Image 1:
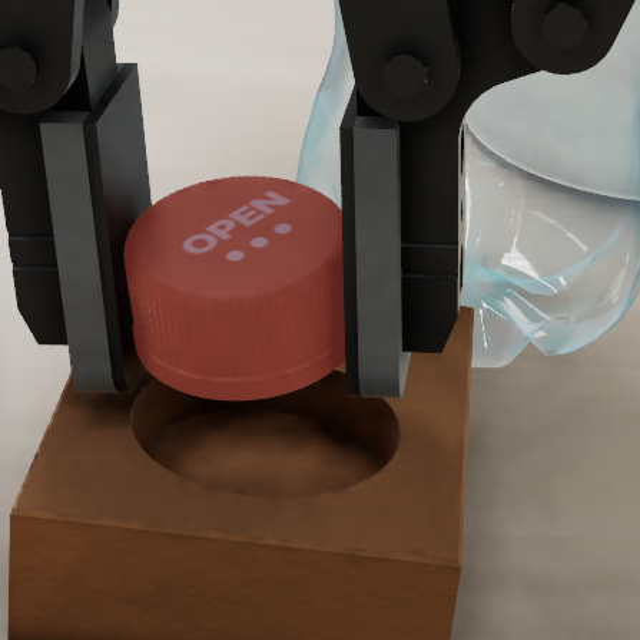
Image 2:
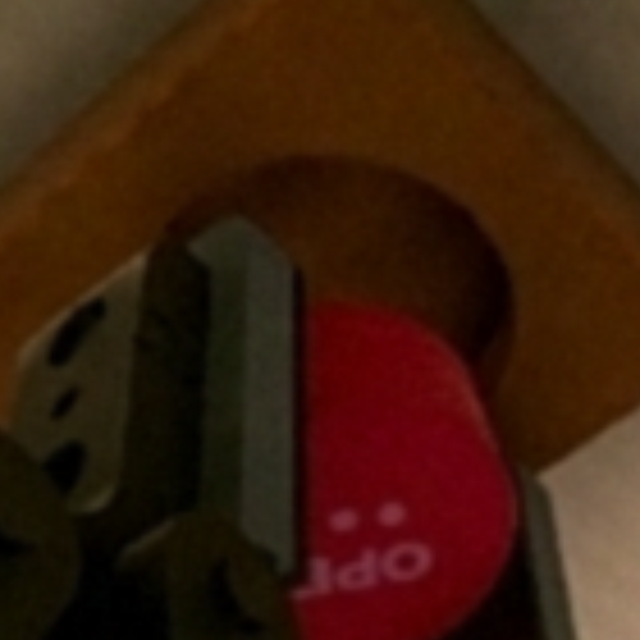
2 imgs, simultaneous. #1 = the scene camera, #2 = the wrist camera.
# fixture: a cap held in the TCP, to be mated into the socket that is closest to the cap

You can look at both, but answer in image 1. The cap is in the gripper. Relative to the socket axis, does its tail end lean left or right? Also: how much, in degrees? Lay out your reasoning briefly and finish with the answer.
Leading end at (248, 328)
10 mm back along its center line: (241, 266)
If it were straight, that would be at (254, 259)
The difference has a component of 12.6 px left
At about 8.05 px/mm, that's 12.6 / 8.05 = 1.6 mm
Its tail end leans asin(1.6 / 10) = 9° that way, so its leading end points right
So: Left, 9 deg

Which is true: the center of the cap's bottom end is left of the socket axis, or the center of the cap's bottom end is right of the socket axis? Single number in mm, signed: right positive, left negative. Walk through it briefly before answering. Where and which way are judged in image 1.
Leading end at (248, 328), socket at (267, 421)
Gap along the axis ≈ 11.3 mm
Pushed straight in, it lands at (242, 403)
Its miss has a component of 26.1 px left
Scale that way ≈ 7.73 px/mm
Offset = 26.1 / 7.73 = 3.4 mm
So: -3.4

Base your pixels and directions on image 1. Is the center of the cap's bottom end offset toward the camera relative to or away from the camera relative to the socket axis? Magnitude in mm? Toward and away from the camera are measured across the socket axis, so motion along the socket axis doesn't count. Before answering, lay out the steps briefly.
Image 1: leading end at (248, 328), socket at (267, 421)
Image 2: leading end at (317, 445), socket at (325, 326)
Let g be the gap along the axis, d the offset away from image 1's camera, and s the offset to the right in image 1
s ≈ -3.4 mm
In image 1 it looks 11.7 mm out along the axis: 0.85 g + 0.53 d = 11.7
In image 2 it looks 0.2 mm across the axis (right is positive): -0.62 d - 0.78 s = 0.2
Solving: g = 11.3 mm, d = 4.0 mm
So: Away, 4.0 mm

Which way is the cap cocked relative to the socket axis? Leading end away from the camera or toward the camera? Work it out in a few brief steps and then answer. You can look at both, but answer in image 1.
If it were straight, the cap would be seen about 61° from end-on
It's seen about 52° from end-on
Its tail end leans 61 - 52 = 9° toward the camera, so its leading end points away from the camera
So: Away
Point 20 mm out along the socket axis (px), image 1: (279, 286)
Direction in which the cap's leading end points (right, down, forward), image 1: [-0.01, 0.78, 0.62]
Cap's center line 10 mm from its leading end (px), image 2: (339, 515)
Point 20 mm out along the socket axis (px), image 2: (314, 457)
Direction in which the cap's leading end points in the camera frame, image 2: [-0.19, -0.51, 0.84]
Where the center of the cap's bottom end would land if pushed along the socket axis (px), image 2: (323, 373)
